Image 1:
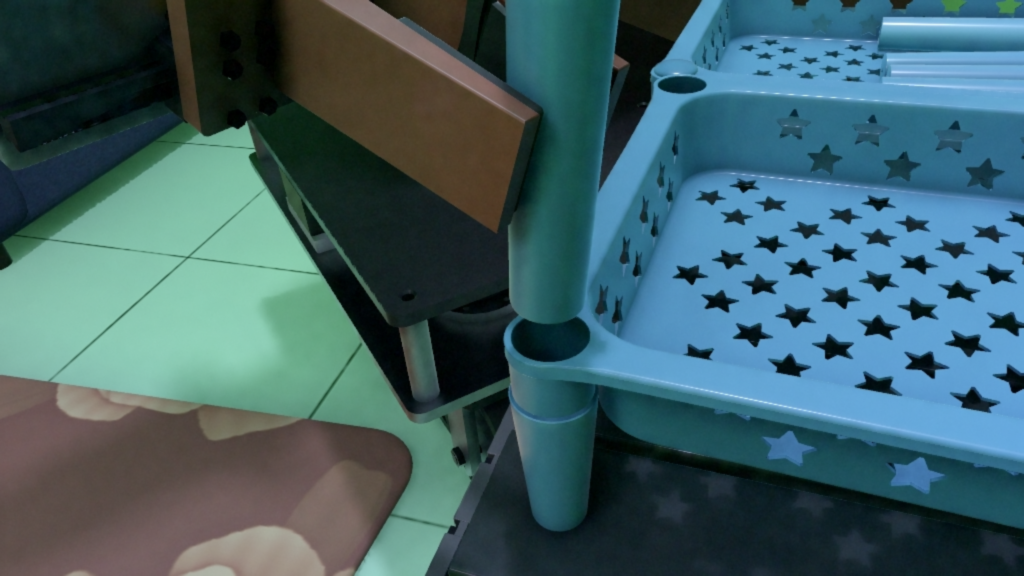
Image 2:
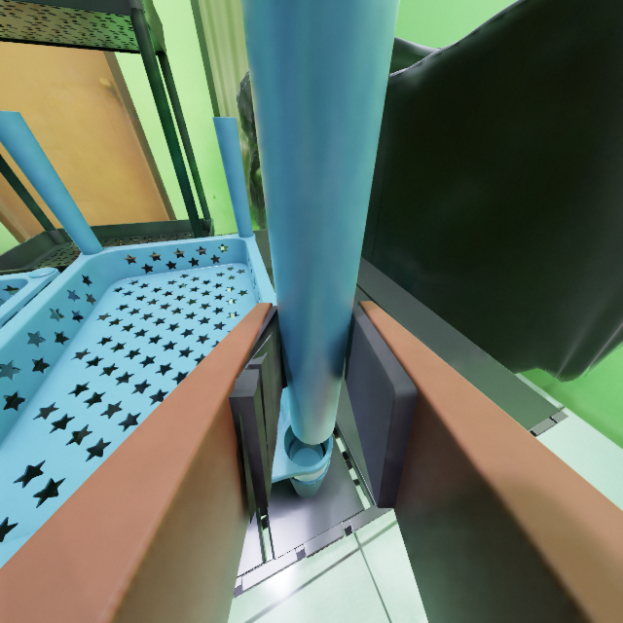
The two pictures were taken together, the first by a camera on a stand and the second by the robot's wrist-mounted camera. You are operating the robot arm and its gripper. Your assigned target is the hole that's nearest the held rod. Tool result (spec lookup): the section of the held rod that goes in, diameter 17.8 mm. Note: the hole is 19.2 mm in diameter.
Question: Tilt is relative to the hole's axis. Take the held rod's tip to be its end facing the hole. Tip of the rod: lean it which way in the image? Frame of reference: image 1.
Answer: Right
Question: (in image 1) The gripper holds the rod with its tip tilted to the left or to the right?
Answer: The tip is tilted to the left.
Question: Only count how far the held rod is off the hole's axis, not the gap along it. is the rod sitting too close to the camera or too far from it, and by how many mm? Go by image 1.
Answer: too close to the camera, 3.2 mm
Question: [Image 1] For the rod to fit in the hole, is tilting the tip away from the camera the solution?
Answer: No
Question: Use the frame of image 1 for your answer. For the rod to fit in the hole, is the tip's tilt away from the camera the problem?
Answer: Yes
